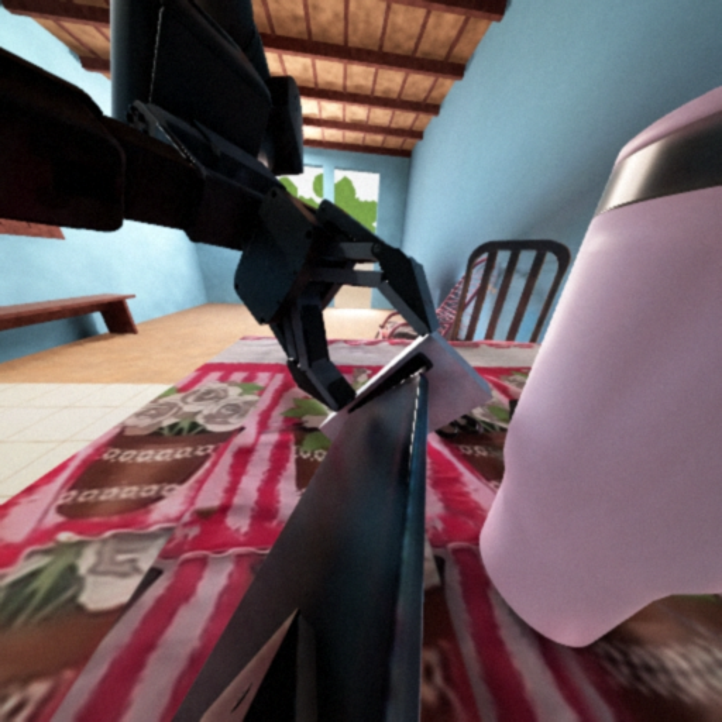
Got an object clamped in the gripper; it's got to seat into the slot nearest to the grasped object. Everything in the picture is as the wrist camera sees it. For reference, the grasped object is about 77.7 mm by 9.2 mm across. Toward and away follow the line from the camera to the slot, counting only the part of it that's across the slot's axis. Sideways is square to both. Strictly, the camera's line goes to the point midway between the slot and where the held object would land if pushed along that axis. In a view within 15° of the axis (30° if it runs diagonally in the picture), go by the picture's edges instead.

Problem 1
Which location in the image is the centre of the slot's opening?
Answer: (385, 392)

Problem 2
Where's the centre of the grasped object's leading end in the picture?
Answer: (385, 397)

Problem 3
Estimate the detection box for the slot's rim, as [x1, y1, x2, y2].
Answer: [348, 353, 431, 421]

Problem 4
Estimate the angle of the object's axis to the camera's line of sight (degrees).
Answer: 33

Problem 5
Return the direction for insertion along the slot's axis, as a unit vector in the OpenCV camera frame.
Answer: [0.36, -0.36, 0.86]

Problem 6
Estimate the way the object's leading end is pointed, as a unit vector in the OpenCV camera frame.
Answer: [0.29, -0.36, 0.88]

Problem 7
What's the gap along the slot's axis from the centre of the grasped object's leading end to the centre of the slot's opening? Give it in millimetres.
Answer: 5.2 mm

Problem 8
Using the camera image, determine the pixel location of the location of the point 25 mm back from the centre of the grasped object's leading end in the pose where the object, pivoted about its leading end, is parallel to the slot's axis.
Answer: (375, 415)

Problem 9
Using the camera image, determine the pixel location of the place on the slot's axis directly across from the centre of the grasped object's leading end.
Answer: (383, 395)

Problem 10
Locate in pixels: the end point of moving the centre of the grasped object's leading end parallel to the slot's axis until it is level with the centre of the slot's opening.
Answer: (386, 394)

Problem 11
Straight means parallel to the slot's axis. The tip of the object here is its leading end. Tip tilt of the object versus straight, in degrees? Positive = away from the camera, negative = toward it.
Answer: +2°

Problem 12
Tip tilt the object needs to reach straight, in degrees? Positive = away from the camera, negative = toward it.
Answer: -2°

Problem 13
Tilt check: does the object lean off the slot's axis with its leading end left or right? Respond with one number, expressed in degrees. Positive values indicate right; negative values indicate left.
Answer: -4

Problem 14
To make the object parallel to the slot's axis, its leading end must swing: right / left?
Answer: right

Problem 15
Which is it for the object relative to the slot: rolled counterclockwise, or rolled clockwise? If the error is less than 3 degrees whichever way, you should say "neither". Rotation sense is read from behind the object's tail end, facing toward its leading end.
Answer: clockwise

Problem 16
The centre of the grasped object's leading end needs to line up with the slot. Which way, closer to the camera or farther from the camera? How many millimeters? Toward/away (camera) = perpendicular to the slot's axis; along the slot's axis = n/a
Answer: 1.1 mm closer
